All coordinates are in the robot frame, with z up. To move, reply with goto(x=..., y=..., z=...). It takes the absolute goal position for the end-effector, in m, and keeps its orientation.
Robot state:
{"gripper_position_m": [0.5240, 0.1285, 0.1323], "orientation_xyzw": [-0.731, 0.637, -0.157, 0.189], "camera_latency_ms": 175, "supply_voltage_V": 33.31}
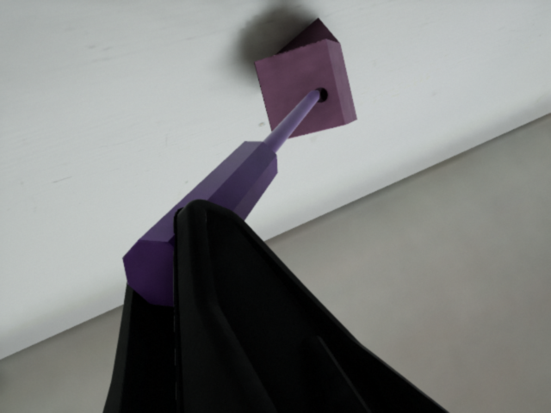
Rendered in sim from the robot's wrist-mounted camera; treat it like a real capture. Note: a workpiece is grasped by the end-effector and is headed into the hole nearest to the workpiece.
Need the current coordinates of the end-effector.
[0.5240, 0.1285, 0.1323]
